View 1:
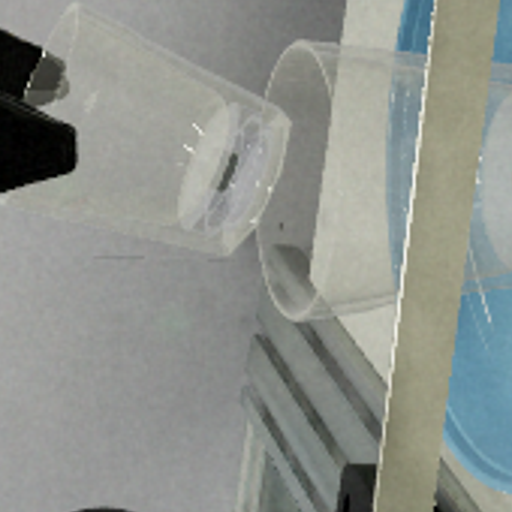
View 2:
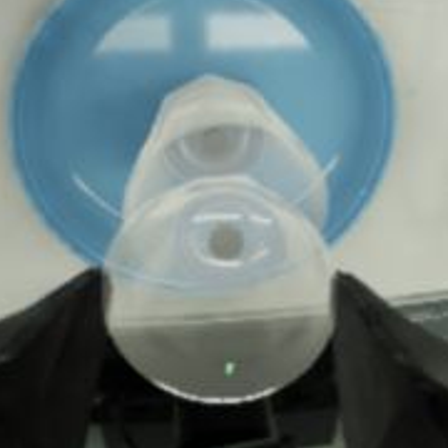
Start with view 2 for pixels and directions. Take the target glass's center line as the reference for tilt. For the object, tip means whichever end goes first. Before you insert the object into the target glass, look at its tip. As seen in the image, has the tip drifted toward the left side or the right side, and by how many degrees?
The right side, 4 degrees
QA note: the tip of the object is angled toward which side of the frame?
Right
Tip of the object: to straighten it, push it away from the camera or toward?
Toward
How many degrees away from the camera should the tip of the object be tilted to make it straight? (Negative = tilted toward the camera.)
-20°
